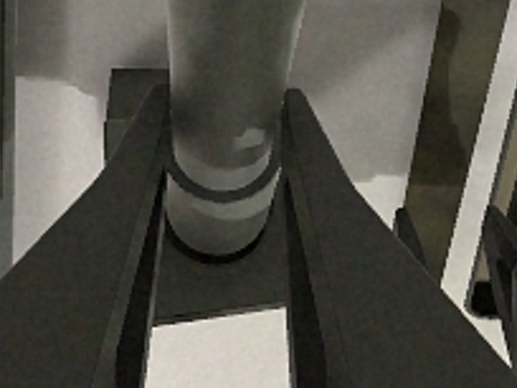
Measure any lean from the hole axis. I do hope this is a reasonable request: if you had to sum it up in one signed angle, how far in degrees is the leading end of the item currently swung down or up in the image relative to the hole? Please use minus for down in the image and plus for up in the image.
-4°
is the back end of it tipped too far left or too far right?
left
